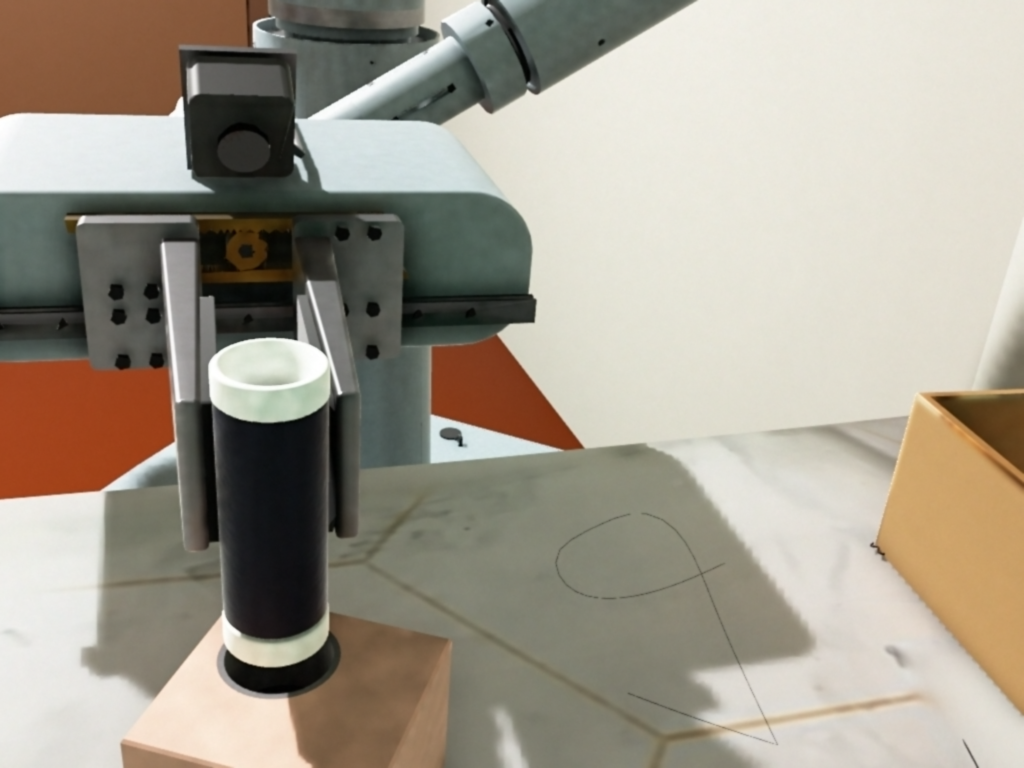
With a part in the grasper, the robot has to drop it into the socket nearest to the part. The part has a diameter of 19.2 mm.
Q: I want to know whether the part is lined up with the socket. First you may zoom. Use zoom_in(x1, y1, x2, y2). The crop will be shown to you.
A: zoom_in(0, 148, 620, 768)
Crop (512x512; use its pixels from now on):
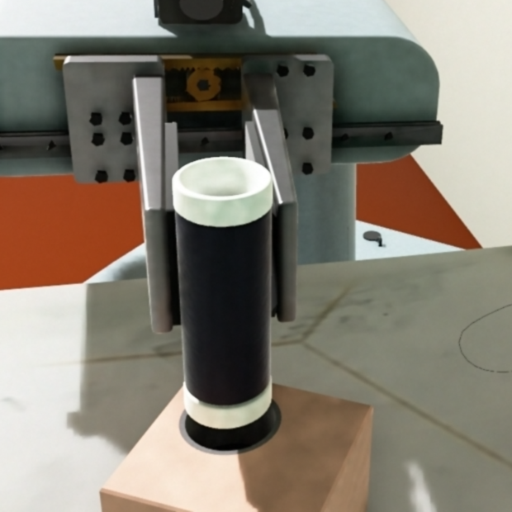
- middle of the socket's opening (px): [230, 419]
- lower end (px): [228, 400]
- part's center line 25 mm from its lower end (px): [226, 310]
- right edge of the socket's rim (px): [275, 415]
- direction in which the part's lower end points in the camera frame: [-0.08, 0.88, 0.46]
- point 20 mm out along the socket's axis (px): [228, 349]
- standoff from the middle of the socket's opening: 7.5 mm
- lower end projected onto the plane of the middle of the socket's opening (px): [229, 425]
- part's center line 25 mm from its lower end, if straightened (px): [225, 308]
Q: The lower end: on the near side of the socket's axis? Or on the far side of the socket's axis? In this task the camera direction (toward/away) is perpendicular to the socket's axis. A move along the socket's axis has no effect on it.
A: near side
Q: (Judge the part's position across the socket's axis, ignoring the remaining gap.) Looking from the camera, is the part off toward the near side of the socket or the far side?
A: Near side
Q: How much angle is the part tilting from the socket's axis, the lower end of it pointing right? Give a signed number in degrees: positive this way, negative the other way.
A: 0
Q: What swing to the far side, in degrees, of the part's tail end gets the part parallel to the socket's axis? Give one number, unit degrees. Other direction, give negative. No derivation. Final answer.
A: 1
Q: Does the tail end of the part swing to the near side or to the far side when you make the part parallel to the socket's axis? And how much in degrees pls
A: 1° to the far side
